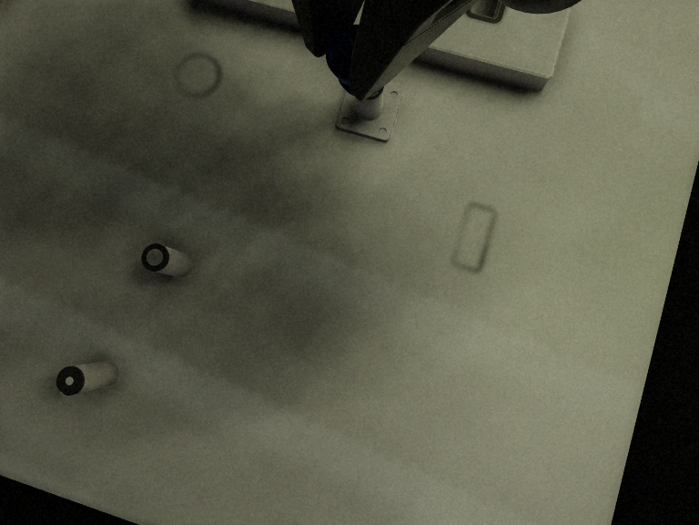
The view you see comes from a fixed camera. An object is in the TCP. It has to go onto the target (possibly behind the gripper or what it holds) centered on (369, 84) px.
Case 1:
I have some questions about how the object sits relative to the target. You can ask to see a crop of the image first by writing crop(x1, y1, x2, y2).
crop(310, 0, 440, 130)
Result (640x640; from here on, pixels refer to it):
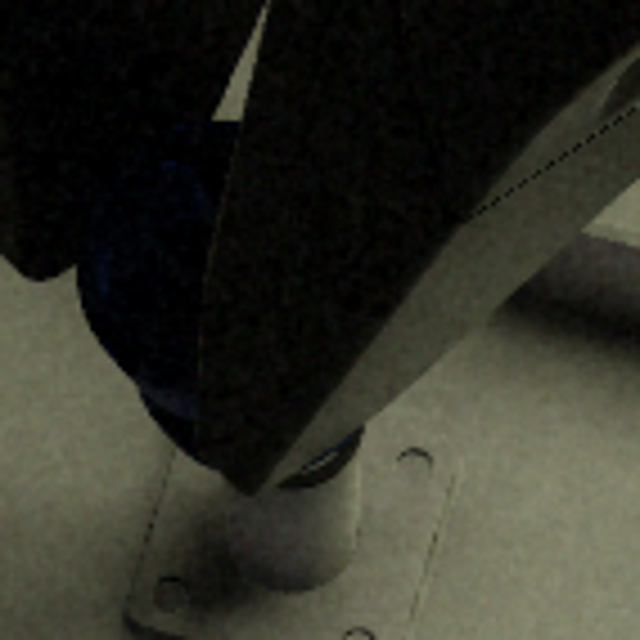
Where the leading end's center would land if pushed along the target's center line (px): [270, 394]
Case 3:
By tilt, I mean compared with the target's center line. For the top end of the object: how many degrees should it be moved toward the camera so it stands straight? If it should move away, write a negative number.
-10°
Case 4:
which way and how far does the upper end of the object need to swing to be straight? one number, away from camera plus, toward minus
+10°
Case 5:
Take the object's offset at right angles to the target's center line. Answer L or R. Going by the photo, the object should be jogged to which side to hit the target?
R
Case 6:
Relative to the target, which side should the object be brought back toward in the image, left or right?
Right
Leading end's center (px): [268, 349]
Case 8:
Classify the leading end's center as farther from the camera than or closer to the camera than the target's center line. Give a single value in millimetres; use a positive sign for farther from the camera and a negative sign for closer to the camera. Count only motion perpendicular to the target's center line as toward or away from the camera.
+1.4
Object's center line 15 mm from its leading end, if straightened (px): [264, 197]
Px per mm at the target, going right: 17.5
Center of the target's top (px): [290, 416]
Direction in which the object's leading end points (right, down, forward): [0.25, -0.05, 0.97]
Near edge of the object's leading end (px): [276, 480]
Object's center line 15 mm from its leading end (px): [200, 252]
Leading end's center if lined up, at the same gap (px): [290, 371]
